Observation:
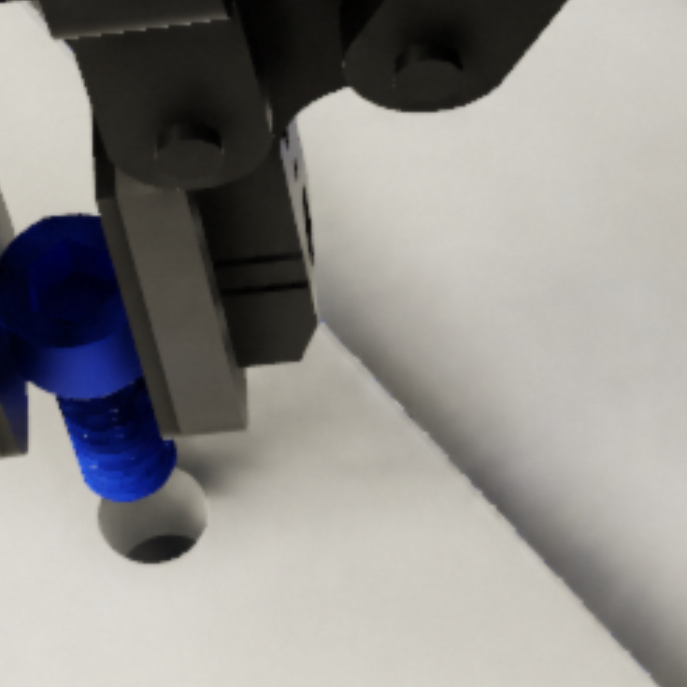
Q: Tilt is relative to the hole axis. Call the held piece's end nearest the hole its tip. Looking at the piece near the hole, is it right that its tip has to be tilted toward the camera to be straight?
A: No
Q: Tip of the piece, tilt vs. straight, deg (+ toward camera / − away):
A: 5°
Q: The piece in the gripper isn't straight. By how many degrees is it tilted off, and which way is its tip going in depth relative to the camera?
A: 5°, tip toward the camera
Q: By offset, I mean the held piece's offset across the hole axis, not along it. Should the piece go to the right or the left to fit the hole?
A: It should go to the right.
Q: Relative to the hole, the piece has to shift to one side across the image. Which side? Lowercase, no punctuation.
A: right
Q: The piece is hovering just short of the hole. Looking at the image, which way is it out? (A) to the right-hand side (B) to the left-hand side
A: B
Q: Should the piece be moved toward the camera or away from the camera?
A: toward the camera
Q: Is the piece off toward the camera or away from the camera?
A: away from the camera
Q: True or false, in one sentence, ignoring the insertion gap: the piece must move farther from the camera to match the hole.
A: False, it must not move farther from the camera.
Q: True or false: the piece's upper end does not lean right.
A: true
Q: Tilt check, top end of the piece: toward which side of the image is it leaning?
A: Left
